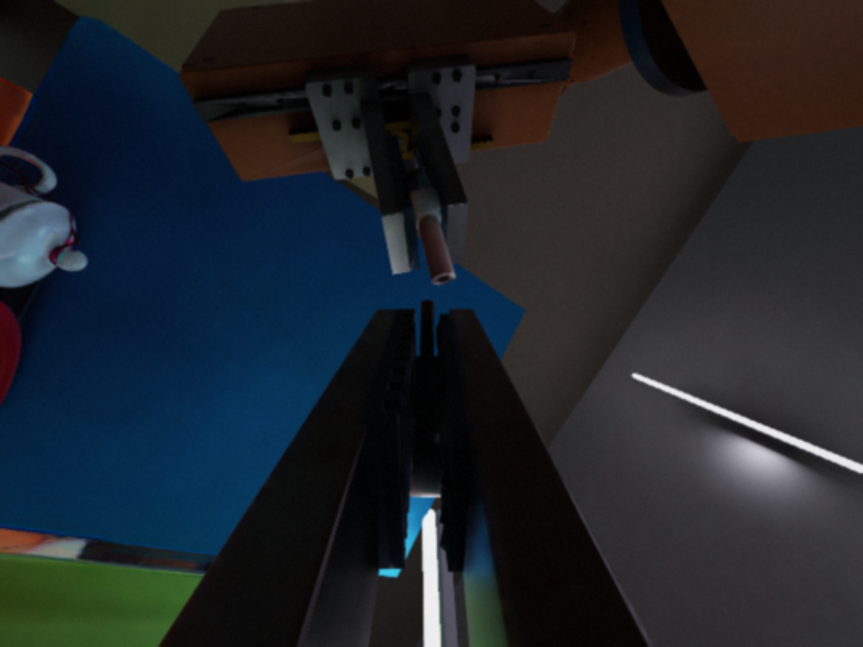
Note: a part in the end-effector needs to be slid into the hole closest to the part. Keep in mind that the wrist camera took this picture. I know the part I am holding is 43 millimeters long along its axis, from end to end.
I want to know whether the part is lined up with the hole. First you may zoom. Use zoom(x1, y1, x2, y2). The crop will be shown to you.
zoom(370, 270, 560, 460)
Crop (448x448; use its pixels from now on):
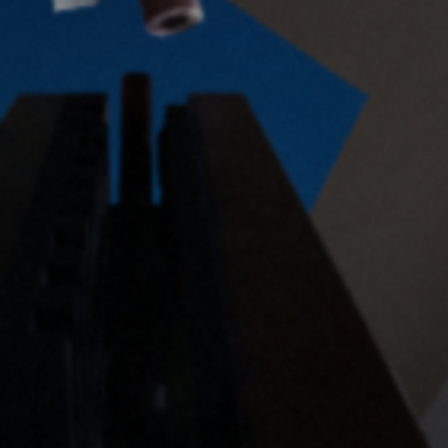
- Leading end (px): (136, 75)
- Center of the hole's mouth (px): (174, 20)
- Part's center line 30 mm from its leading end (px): (133, 373)
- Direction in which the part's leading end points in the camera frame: [0.00, -0.93, 0.37]
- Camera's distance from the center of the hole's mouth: 8.0 cm
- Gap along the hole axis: 6.0 mm
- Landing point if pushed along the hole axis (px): (126, 26)
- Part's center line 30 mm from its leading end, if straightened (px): (194, 367)
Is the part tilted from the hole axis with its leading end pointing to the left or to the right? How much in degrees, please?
Right, 11°
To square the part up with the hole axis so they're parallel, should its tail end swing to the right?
Yes
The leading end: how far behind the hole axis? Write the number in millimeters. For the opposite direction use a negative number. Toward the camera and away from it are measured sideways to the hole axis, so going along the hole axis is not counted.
-1.0
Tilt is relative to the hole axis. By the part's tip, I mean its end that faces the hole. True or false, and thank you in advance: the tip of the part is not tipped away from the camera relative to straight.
False
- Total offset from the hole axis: 5.3 mm
